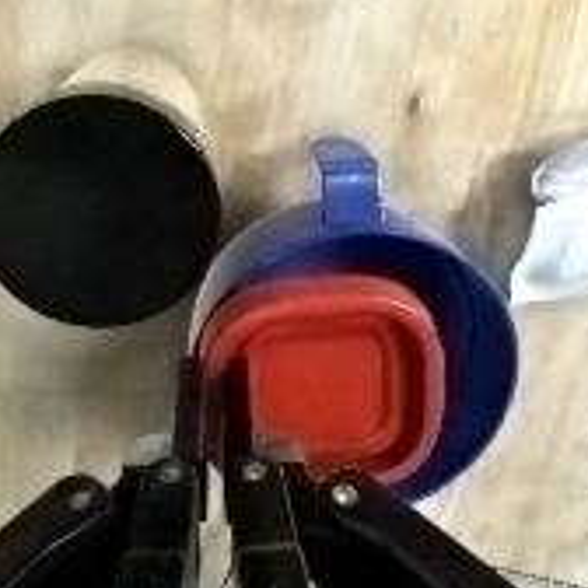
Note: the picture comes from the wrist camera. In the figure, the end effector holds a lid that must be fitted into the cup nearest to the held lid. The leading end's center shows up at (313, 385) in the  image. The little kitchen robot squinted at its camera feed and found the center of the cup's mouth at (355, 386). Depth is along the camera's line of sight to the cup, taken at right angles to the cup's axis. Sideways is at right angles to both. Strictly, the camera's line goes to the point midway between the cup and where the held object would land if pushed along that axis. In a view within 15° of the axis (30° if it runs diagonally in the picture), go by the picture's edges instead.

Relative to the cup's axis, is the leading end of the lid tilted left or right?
right
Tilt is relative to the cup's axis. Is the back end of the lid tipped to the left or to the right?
left
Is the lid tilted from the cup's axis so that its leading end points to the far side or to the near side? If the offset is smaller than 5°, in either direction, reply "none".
none
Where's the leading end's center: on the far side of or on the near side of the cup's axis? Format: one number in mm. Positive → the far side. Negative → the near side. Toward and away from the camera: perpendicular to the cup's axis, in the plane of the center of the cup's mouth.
-16.2
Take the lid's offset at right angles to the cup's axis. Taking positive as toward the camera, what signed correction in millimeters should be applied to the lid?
-16.2 mm
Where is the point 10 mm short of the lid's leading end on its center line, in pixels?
(318, 407)
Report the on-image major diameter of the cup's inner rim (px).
325
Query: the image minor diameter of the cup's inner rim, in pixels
272
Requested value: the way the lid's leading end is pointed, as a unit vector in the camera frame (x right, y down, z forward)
[-0.02, -0.34, 0.94]
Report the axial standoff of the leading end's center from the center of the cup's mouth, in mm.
14.2
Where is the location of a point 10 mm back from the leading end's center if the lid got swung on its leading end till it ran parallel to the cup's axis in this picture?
(320, 406)
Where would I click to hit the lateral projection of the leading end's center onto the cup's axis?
(367, 414)
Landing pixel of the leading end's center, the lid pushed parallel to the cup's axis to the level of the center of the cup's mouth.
(304, 358)
